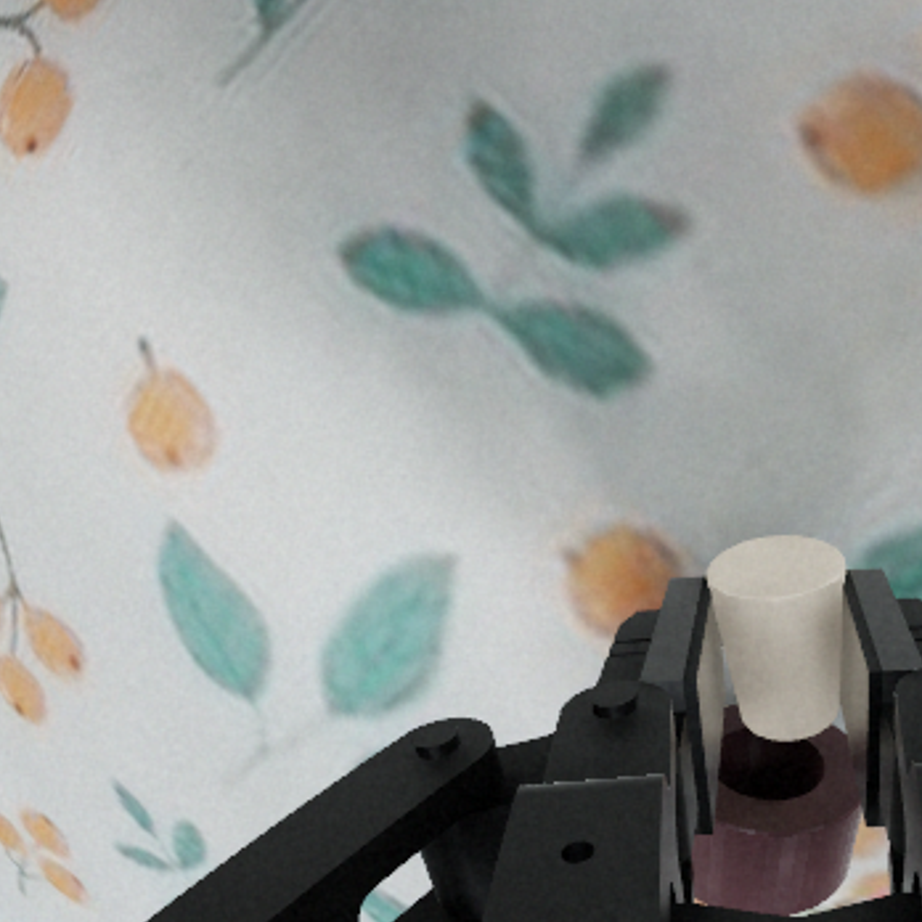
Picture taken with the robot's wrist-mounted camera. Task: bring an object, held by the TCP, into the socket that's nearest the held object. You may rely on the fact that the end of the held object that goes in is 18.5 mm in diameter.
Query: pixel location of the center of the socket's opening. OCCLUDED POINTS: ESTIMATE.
[767, 761]
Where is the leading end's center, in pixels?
[789, 710]
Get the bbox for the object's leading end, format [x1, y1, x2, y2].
[741, 681, 839, 742]
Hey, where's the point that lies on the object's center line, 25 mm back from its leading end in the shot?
[776, 575]
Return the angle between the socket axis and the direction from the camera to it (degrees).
51 degrees
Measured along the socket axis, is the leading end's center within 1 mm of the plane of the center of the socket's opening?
no
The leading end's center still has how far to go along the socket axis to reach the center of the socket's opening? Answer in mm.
10.0 mm
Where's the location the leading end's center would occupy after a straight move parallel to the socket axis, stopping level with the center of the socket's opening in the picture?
[783, 758]
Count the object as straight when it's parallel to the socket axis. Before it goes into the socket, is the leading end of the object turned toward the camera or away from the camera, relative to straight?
away
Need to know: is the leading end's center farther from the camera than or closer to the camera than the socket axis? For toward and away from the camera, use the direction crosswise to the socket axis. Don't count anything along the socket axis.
farther
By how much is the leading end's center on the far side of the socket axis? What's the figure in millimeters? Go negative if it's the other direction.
1.3
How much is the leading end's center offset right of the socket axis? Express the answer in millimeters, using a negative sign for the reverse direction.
2.6
